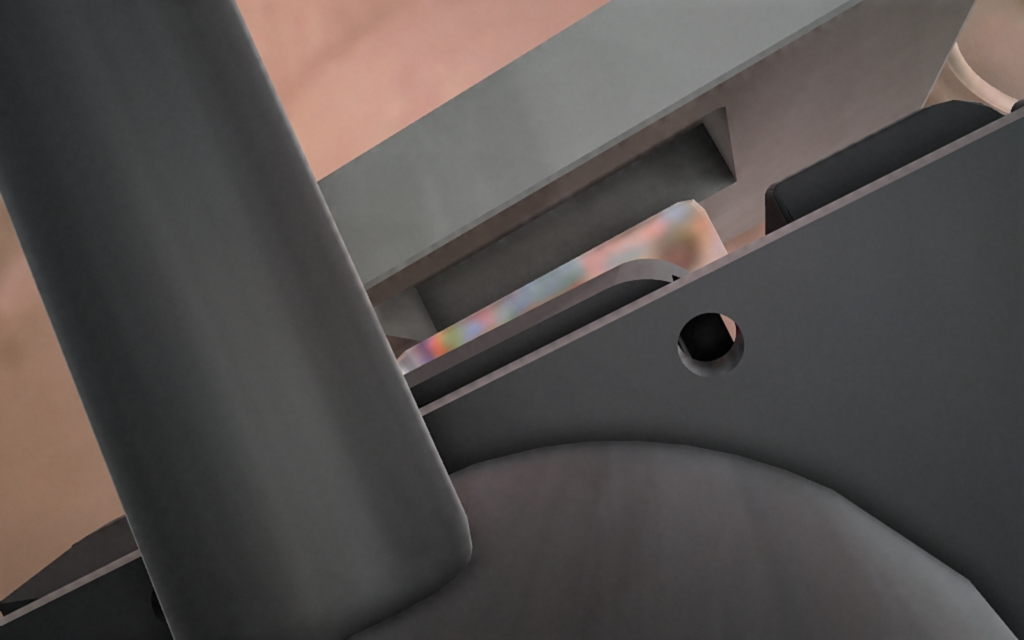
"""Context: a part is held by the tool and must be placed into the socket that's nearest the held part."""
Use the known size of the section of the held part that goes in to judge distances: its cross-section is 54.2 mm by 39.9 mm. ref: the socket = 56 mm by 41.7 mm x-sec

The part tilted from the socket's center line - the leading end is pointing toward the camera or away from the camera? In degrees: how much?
away, 4°
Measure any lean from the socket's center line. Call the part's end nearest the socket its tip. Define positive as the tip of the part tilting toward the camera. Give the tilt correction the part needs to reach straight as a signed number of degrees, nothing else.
4
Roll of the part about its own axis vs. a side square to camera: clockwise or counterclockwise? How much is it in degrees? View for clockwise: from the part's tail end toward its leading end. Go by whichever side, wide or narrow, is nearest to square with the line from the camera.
counterclockwise, 7°
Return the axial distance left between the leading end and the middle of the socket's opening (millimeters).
2.3 mm
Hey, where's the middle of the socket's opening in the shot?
(559, 246)
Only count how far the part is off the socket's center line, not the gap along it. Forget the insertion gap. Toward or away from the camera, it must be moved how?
Toward the camera
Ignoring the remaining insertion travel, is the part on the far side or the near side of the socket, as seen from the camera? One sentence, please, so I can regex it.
It is on the far side.
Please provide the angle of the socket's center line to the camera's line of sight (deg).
76°
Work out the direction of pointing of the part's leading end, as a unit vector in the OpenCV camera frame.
[-0.42, -0.87, 0.26]
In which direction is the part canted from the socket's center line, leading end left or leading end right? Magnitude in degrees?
right, 1°
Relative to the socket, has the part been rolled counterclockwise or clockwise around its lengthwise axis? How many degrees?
clockwise, 1°
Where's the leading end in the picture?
(564, 299)
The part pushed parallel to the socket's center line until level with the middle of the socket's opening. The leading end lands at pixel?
(558, 287)
